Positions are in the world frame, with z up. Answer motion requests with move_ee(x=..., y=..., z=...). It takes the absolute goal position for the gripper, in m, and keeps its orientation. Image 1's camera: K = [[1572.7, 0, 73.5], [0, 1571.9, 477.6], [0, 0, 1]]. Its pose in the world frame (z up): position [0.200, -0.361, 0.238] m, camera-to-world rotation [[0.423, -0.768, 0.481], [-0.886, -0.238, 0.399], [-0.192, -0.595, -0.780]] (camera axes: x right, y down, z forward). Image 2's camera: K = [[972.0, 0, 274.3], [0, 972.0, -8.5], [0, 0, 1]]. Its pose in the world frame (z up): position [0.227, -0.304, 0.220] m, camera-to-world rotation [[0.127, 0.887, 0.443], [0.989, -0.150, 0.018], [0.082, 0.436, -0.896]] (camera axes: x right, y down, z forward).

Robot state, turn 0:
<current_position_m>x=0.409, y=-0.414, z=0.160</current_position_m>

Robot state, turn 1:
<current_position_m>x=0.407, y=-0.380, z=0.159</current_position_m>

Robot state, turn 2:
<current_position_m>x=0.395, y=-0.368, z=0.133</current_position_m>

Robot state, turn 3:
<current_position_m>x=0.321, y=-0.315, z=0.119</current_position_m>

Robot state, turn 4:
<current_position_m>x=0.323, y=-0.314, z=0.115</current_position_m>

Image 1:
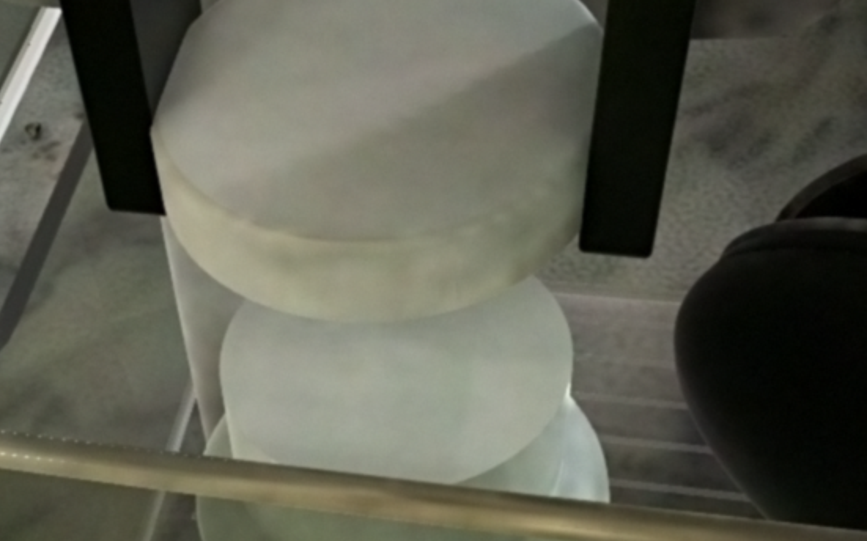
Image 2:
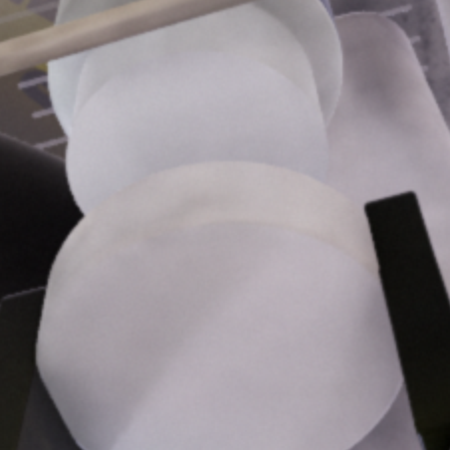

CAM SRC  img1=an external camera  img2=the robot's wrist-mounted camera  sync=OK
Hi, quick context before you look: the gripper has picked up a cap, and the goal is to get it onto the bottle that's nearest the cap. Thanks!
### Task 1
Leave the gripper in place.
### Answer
move_ee(x=0.323, y=-0.314, z=0.115)

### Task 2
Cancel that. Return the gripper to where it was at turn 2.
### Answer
move_ee(x=0.395, y=-0.368, z=0.133)
